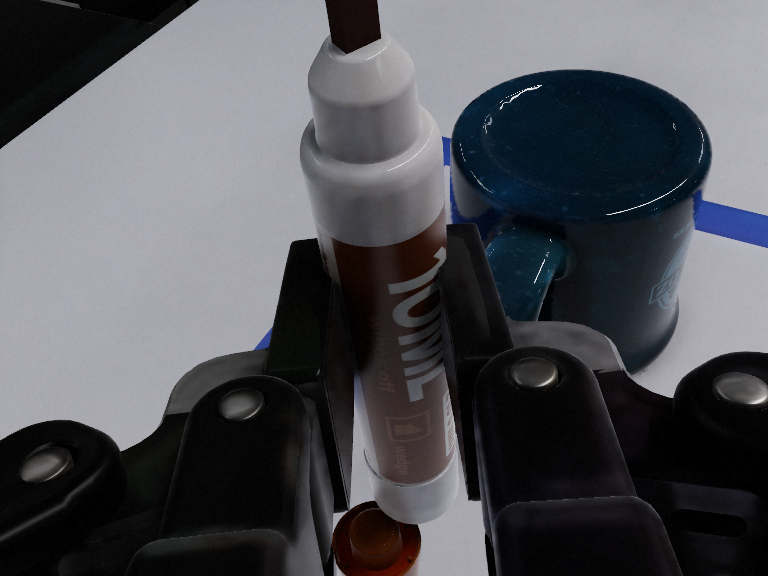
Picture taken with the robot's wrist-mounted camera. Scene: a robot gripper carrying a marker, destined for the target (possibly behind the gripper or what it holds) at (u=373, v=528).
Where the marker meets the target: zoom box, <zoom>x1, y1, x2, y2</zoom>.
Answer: <zoom>270, 316, 530, 576</zoom>
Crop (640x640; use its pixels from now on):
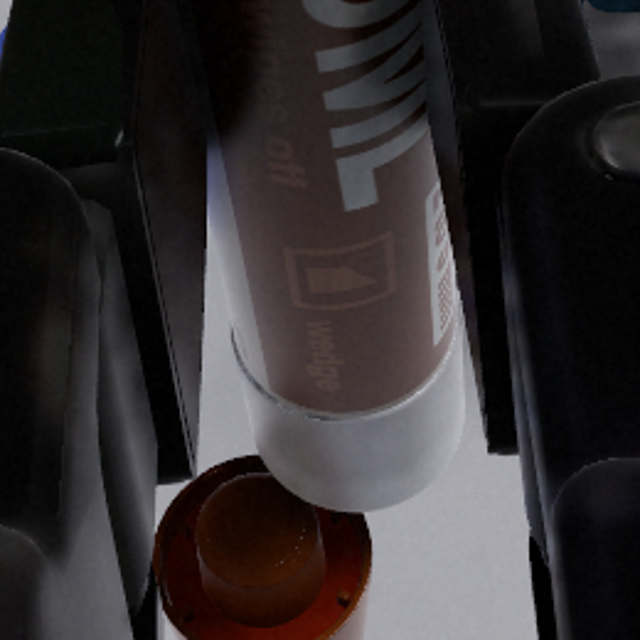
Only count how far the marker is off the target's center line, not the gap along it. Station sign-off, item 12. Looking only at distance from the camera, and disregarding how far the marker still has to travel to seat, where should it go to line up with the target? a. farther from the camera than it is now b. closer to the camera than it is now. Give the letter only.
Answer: b
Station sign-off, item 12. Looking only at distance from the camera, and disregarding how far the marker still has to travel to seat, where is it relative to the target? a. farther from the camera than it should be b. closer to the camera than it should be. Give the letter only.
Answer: a
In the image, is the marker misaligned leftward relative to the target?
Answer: No
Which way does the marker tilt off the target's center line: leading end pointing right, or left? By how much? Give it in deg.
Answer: 1.2 deg right
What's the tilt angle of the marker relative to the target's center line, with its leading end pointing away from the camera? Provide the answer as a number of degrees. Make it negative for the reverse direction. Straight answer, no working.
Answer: 3.6
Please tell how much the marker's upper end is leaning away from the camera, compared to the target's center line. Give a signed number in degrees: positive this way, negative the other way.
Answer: -3.6
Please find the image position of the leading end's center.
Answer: (357, 412)
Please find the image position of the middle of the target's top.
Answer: (255, 523)
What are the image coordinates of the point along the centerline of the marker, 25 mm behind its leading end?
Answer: (337, 258)
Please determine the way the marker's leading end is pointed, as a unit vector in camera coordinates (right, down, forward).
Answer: [0.09, 0.64, 0.76]
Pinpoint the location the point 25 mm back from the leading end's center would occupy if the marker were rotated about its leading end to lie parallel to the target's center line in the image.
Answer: (341, 240)
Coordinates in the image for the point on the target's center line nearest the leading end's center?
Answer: (251, 500)
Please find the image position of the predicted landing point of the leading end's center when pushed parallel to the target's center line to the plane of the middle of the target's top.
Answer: (359, 435)
